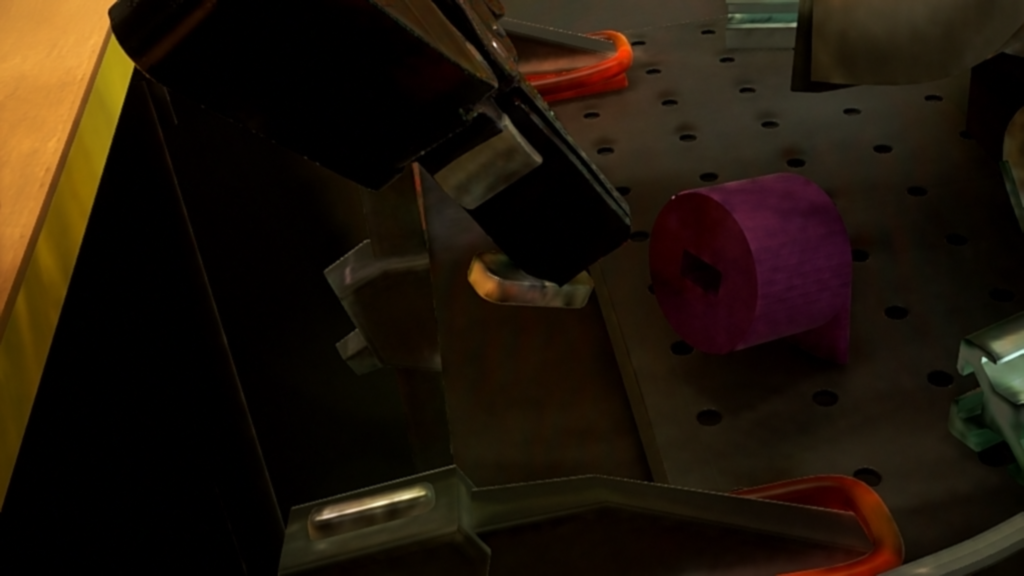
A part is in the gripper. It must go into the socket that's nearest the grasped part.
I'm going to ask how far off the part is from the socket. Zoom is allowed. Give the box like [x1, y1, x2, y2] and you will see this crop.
[460, 80, 840, 460]
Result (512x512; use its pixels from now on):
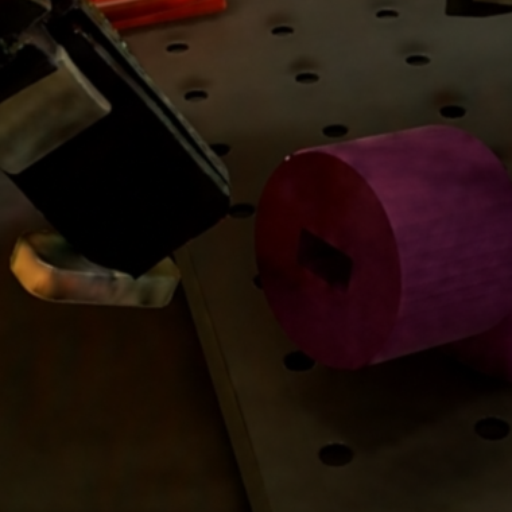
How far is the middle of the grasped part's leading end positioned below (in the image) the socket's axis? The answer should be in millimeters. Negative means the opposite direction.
-3.5
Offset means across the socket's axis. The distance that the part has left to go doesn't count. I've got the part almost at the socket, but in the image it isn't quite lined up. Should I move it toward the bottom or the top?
bottom
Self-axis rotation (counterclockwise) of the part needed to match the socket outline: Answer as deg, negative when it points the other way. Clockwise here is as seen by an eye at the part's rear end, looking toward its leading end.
+8
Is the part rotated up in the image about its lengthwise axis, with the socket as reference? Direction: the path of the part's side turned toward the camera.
no
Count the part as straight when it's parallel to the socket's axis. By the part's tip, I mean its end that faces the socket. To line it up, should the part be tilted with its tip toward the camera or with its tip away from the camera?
Tilt it 4° with its tip toward the camera.
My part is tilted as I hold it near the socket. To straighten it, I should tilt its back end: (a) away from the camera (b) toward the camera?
a
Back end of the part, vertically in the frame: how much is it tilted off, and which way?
14°, up
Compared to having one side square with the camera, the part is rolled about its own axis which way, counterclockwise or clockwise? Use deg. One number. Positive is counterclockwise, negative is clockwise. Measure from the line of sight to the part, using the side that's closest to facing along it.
-31
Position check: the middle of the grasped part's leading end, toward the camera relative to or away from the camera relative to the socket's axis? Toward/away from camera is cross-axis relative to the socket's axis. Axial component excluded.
away
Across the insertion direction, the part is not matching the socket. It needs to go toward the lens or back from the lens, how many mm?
Toward the lens, 3.9 mm.
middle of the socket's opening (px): x=323, y=260
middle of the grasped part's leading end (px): x=165, y=274
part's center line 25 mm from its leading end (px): x=26, y=264
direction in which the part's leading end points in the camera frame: [0.83, 0.06, 0.55]
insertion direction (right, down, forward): [0.84, -0.19, 0.50]
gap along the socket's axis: 27.2 mm
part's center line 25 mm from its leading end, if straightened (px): x=24, y=306
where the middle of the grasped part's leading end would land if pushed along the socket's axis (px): x=303, y=242
